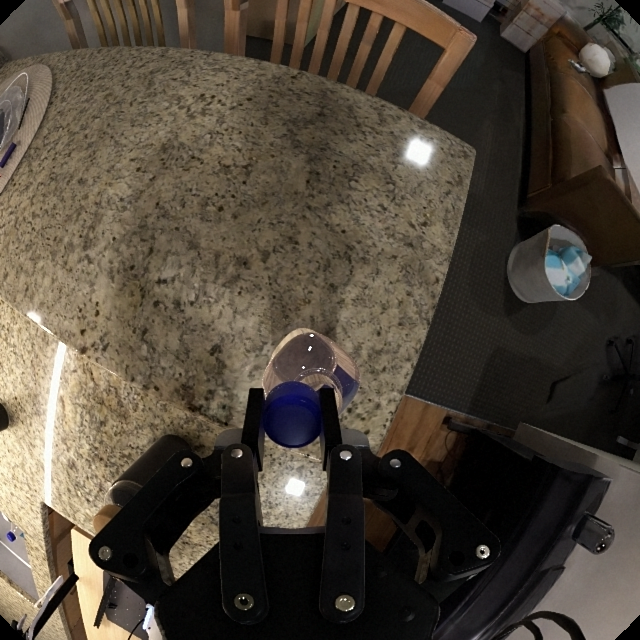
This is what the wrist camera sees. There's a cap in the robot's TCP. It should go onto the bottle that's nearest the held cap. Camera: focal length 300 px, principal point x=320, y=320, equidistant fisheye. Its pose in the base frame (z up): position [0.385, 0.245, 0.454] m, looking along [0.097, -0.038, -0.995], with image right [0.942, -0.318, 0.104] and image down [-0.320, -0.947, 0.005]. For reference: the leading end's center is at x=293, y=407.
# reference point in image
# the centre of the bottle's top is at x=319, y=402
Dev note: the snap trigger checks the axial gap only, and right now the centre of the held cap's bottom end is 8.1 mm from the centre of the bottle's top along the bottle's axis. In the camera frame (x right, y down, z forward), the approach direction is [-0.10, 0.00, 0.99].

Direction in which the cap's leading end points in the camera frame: [-0.08, -0.14, 0.99]
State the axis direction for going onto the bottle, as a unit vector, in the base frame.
[0.00, 0.00, -1.00]
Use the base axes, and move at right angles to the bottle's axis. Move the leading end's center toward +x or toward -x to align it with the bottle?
+x
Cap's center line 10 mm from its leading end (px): x=293, y=416
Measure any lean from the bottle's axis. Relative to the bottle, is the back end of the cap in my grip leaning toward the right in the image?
No
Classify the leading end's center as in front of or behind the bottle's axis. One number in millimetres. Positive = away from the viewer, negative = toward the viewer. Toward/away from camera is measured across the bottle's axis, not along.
-3.0
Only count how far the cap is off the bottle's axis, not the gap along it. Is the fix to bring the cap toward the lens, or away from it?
Away from the lens, 3.0 mm.
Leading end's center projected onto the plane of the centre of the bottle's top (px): x=292, y=403
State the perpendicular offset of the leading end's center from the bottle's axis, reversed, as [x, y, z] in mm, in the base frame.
[14.1, -4.9, 0.0]
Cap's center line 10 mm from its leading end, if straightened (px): x=293, y=413
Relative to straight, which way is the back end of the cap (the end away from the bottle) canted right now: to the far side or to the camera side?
Far side
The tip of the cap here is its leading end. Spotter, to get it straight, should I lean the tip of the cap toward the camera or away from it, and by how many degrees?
Away from the camera, 7°
